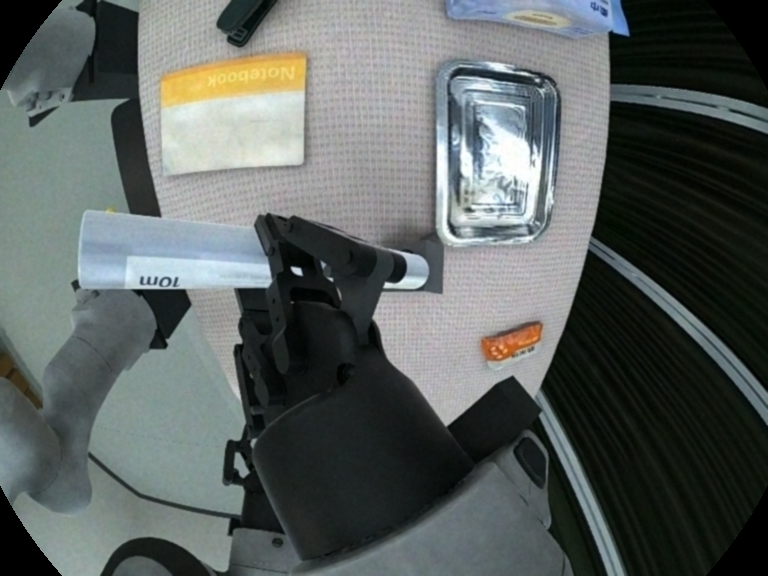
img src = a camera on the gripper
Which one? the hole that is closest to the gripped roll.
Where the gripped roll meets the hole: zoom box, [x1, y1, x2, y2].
[380, 210, 500, 330]
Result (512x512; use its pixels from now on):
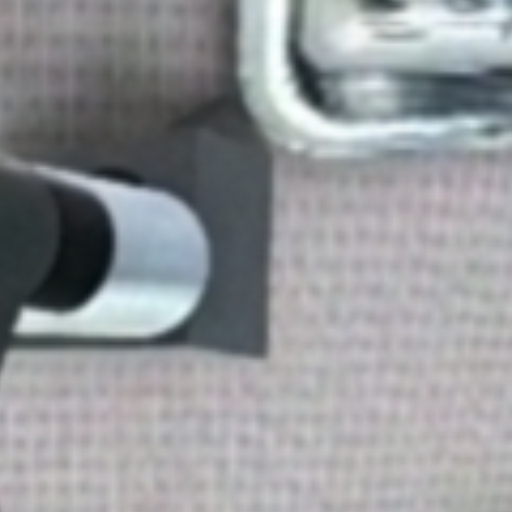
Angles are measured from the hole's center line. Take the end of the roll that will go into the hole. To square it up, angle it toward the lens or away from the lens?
Toward the lens
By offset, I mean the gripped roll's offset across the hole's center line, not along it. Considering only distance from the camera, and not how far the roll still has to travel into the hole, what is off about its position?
It is too close to the camera
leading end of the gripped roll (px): (147, 263)
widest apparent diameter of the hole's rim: 140 px
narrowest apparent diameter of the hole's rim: 106 px
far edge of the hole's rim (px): (53, 224)
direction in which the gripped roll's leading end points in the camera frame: [0.59, 0.00, 0.81]
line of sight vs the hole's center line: 40.5 degrees
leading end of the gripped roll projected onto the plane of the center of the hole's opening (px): (167, 268)
